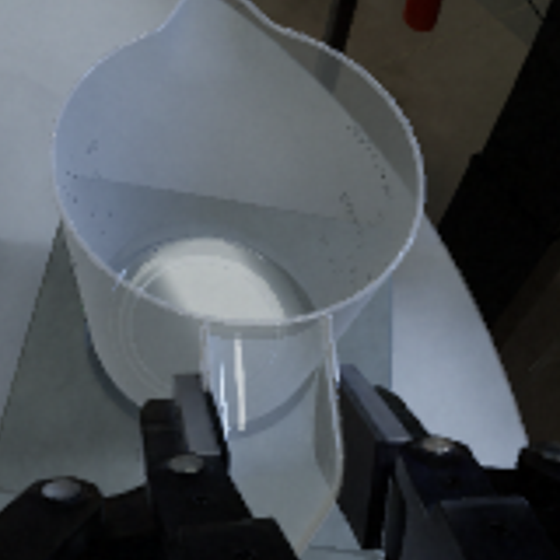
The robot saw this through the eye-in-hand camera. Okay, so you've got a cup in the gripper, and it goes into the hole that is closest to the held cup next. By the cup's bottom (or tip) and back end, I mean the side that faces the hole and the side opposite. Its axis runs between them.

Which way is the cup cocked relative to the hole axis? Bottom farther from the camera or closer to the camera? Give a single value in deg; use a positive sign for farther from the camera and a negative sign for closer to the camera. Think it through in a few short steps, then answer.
Bottom at (204, 327)
50 mm back along its center line: (223, 239)
If it were straight, that would be at (225, 224)
The difference has a component of 14.3 px closer to the camera
At about 3.15 px/mm, that's 14.3 / 3.15 = 4.5 mm
Its back end leans asin(4.5 / 50) = 5° that way, so its bottom points farther from the camera
So: 5
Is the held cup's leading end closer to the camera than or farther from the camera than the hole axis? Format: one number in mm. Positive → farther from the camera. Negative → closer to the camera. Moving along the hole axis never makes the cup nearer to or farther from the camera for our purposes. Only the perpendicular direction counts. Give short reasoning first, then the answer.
Bottom at (204, 327), hole at (204, 331)
Gap along the axis ≈ 8.4 mm
Pushed straight in, it lands at (201, 341)
Its miss has a component of 10.4 px closer to the camera
Scale that way ≈ 2.77 px/mm
Offset = 10.4 / 2.77 = 3.8 mm
So: -3.8
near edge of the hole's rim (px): (180, 439)
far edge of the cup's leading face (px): (222, 241)
